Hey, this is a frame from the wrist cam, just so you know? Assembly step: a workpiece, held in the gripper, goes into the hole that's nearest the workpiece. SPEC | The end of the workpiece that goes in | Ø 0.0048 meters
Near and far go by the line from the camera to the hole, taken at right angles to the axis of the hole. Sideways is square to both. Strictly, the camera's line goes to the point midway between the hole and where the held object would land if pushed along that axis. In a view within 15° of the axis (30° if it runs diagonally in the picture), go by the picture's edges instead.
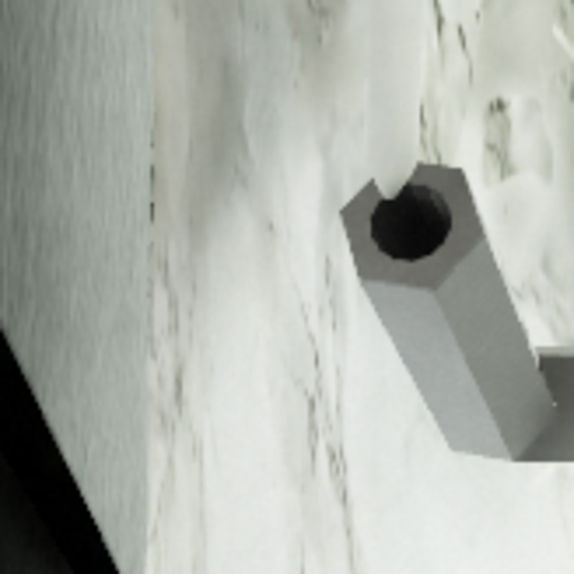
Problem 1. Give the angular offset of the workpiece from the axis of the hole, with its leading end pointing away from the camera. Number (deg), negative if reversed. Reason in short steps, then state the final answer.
Leading end at (389, 192)
30 mm back along its center line: (394, 52)
If it were straight, that would be at (315, 36)
The difference has a component of 43.3 px toward the camera
At about 10.27 px/mm, that's 43.3 / 10.27 = 4.2 mm
Its rear end leans asin(4.2 / 30) = 8° that way, so its leading end points away from the camera
Final answer: 8
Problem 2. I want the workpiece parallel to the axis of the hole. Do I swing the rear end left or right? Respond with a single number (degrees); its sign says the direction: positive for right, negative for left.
-10
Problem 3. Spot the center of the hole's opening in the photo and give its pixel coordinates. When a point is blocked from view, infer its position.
(410, 222)
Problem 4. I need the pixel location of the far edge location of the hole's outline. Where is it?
(394, 188)
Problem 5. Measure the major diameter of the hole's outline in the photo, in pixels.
84 px
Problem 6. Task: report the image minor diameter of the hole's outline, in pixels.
75 px
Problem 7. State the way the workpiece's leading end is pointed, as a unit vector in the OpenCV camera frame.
[-0.04, 0.52, 0.85]
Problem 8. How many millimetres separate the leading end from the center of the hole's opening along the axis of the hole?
7.3 mm
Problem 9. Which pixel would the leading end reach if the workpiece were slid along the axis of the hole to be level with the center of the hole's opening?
(405, 225)
